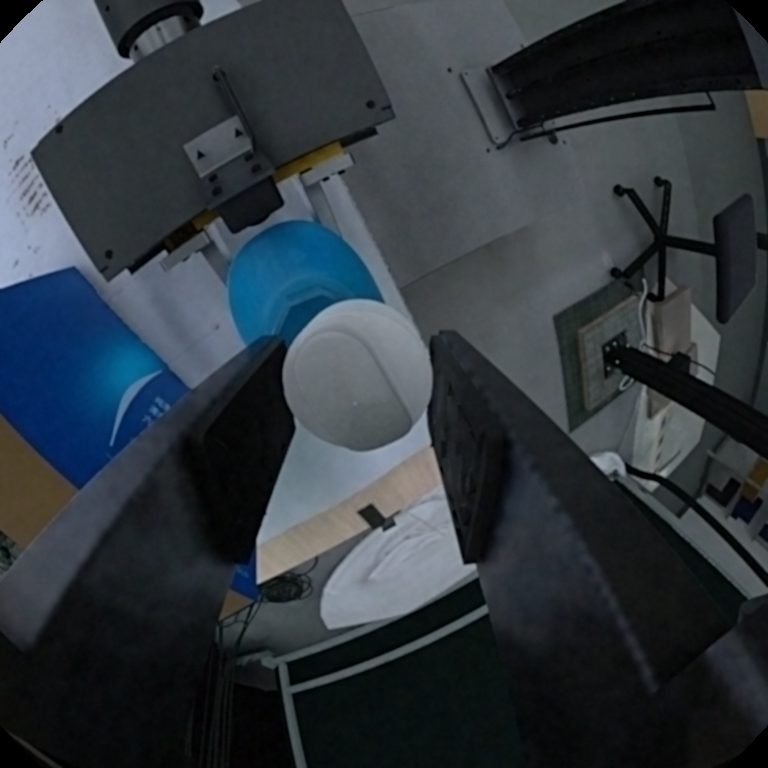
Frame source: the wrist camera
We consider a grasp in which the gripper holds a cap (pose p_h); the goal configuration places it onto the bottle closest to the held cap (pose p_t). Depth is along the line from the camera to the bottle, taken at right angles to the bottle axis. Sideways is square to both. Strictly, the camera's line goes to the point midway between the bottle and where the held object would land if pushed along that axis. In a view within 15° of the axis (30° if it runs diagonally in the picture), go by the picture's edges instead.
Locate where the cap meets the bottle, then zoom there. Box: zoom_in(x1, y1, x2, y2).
zoom_in(230, 210, 480, 460)
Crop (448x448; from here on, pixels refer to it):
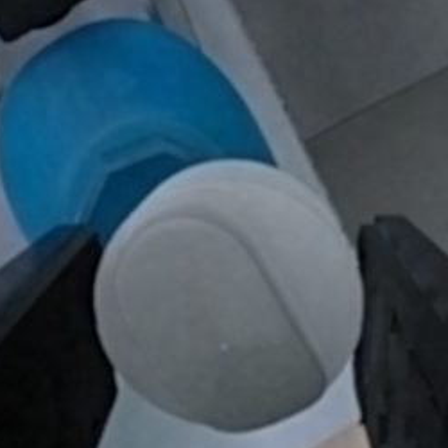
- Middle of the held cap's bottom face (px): [232, 271]
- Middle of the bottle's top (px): [161, 226]
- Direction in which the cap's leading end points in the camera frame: [-0.02, -0.39, 0.92]
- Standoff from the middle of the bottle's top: 13.5 mm
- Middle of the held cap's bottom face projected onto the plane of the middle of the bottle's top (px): [214, 242]
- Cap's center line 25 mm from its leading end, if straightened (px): [284, 350]
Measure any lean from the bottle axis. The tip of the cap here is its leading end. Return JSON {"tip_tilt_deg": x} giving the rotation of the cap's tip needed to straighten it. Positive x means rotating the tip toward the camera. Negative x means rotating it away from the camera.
{"tip_tilt_deg": 7.5}
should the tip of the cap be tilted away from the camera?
no
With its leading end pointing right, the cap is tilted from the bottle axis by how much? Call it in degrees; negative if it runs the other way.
12.9
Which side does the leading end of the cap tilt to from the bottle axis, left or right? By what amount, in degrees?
Right, 12.9°
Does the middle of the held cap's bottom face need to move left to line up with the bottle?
Yes
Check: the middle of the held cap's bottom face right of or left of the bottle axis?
Right
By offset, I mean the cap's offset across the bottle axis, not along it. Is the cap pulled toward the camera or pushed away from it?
pushed
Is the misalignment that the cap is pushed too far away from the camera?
Yes
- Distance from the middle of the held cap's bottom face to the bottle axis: 9.1 mm
